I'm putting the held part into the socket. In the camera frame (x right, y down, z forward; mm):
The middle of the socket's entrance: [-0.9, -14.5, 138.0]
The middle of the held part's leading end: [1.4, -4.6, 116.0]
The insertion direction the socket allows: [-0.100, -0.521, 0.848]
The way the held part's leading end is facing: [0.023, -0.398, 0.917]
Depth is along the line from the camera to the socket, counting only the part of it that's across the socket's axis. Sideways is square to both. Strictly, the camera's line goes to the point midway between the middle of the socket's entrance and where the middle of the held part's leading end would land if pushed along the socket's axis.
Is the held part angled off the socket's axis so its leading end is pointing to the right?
Yes

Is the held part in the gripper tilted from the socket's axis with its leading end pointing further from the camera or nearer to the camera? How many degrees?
Further, 9 degrees

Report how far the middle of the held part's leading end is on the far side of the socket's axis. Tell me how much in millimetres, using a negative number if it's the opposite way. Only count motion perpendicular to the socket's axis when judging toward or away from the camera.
-3
